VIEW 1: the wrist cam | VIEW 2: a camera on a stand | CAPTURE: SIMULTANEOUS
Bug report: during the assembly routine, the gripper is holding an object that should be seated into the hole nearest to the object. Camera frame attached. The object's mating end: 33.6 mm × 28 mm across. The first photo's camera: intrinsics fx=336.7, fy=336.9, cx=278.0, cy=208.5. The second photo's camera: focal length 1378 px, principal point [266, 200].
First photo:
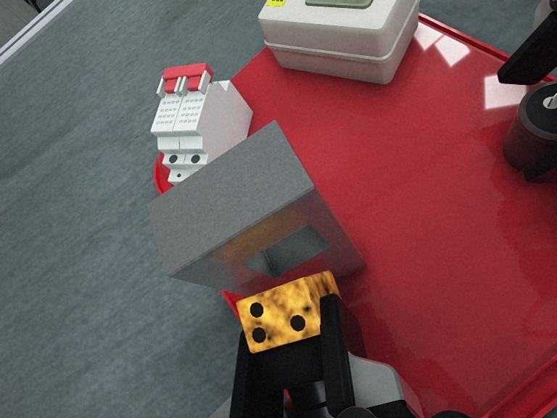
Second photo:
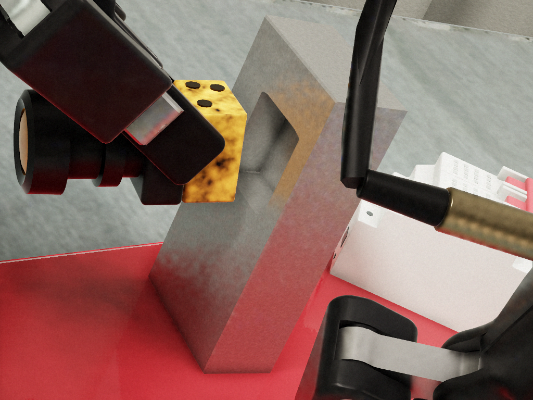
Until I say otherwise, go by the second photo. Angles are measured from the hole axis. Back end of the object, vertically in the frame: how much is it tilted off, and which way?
6°, down
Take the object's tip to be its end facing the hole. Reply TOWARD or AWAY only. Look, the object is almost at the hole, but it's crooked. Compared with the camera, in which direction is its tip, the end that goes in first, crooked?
TOWARD
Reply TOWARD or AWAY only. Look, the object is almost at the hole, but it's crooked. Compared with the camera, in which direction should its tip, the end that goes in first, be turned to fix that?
AWAY
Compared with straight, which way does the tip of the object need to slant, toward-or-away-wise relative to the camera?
Away from the camera
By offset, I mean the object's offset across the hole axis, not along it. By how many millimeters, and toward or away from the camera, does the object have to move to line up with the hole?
5.3 mm toward the camera.
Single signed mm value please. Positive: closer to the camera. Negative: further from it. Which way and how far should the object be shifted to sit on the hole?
5.3
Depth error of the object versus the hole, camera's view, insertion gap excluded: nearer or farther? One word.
farther
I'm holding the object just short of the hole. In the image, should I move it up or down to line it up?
down
